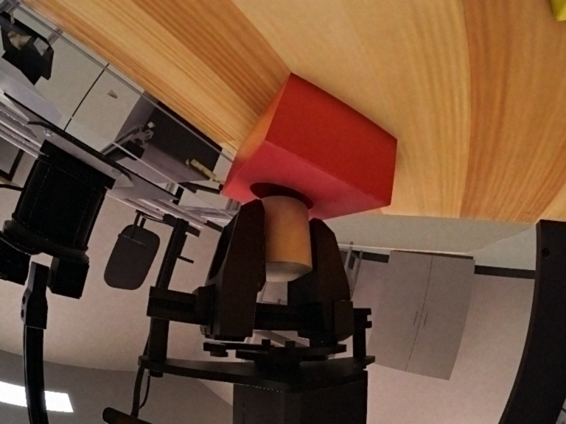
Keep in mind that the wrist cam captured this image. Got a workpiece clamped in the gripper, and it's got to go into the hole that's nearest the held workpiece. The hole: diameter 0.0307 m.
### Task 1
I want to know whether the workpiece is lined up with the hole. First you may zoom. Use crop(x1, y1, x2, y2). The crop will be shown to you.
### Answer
crop(210, 140, 360, 290)
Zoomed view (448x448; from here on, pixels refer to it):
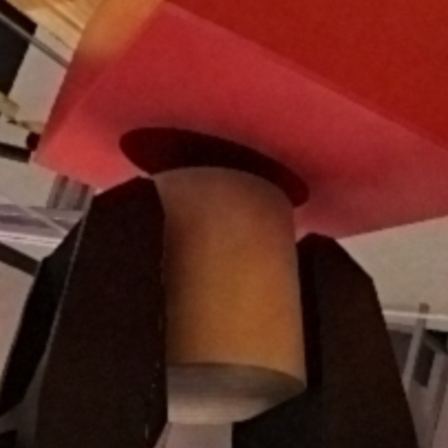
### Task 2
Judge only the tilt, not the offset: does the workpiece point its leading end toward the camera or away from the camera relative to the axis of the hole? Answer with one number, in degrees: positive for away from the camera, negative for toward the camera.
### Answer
18
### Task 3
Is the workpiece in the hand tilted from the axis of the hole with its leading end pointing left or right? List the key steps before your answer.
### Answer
Leading end at [202, 216]
20 mm back along its center line: [204, 335]
If it were straight, that would be at [165, 338]
The difference has a component of 34.6 px right
At about 6.81 px/mm, that's 34.6 / 6.81 = 5.1 mm
Its rear end leans asin(5.1 / 20) = 15° that way, so its leading end points left
Answer: Left
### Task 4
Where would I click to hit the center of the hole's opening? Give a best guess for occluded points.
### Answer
[213, 172]
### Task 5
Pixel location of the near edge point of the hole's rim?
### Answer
[223, 138]
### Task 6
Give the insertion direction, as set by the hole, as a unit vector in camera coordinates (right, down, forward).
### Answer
[0.27, -0.93, 0.26]
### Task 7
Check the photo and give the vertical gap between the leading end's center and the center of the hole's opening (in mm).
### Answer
6.7 mm
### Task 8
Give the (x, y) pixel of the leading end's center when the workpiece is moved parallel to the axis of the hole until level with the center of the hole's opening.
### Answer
[214, 177]
